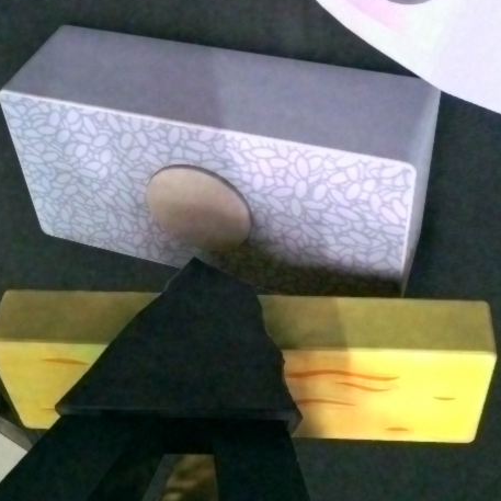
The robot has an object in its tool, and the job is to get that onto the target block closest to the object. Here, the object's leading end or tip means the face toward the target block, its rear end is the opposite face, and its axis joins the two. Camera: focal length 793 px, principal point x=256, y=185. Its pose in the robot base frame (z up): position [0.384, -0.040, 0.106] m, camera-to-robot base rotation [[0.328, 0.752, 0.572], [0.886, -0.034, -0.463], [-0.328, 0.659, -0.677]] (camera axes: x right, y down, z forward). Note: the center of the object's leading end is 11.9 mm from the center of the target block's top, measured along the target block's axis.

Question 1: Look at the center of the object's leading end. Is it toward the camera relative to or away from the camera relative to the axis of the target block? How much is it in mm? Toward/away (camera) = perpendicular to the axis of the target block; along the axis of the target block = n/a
away, 9.4 mm
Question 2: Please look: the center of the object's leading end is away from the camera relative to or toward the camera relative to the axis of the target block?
away
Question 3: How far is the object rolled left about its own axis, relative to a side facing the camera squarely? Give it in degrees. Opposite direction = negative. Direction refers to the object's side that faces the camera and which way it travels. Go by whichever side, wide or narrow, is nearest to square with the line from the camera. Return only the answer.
6
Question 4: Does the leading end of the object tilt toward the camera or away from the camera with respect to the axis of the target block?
away
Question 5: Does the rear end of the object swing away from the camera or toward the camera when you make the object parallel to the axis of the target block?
away
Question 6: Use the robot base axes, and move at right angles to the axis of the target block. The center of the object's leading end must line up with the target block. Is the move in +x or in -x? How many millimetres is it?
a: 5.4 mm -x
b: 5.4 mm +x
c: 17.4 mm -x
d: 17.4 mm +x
c
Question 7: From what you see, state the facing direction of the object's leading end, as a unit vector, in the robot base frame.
[-0.08, -0.26, -0.96]
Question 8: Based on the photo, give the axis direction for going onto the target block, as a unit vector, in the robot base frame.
[0.00, 0.00, -1.00]
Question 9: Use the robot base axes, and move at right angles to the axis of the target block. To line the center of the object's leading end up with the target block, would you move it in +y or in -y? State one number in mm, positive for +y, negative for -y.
-7.1
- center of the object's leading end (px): x=245, y=338
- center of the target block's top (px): x=197, y=212
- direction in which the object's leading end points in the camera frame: [0.06, -0.69, 0.73]
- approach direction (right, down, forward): [0.33, -0.66, 0.68]
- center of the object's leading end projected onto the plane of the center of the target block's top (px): x=268, y=284
